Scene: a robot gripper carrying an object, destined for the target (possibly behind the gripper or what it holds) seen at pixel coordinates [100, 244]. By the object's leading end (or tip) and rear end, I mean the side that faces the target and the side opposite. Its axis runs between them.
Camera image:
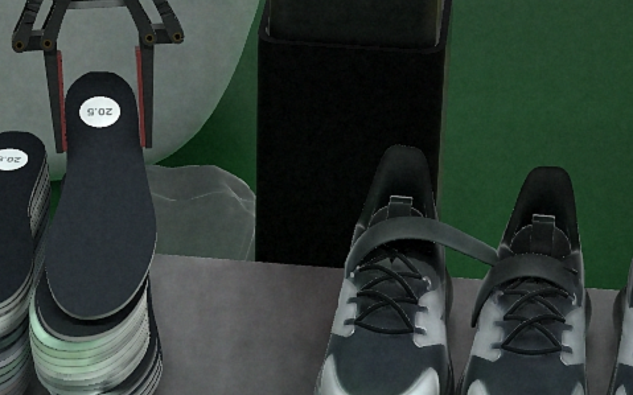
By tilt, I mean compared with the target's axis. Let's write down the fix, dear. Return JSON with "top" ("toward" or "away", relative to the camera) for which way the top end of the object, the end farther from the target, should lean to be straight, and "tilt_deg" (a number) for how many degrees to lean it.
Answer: {"top": "away", "tilt_deg": 18}

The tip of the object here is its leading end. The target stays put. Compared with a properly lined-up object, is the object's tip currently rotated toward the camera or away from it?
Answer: The tip is rotated 18° away from the camera.

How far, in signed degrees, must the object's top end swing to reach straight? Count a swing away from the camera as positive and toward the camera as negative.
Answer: +18°

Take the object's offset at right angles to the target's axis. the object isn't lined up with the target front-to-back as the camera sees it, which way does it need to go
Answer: forward, toward the camera

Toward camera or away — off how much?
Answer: 5.3 mm away from the camera.

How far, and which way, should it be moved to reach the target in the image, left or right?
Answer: 5.9 mm left
